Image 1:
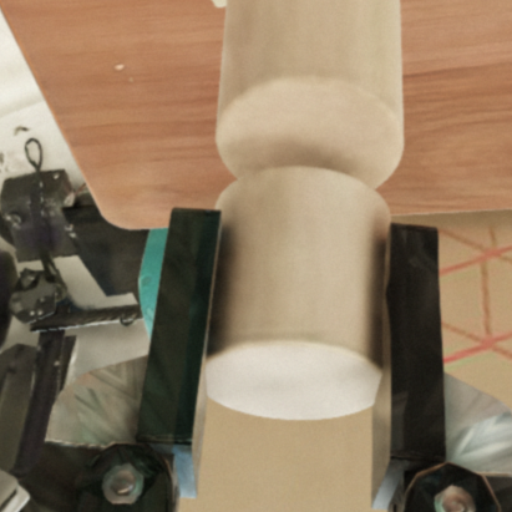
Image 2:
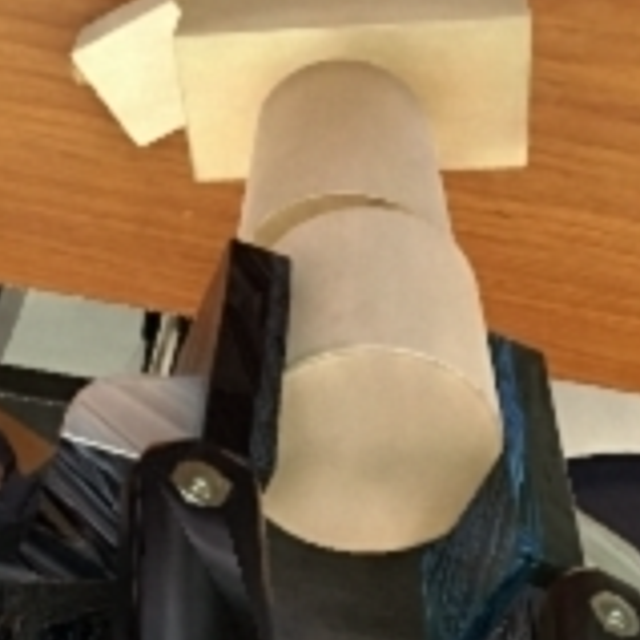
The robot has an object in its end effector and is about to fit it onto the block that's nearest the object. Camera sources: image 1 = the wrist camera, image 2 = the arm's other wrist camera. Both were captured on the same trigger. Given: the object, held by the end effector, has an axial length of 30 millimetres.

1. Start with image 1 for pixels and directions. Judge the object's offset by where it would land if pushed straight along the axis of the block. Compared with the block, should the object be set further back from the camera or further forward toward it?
Further forward
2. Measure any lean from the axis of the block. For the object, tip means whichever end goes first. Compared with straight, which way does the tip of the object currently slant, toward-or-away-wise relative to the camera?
Toward the camera
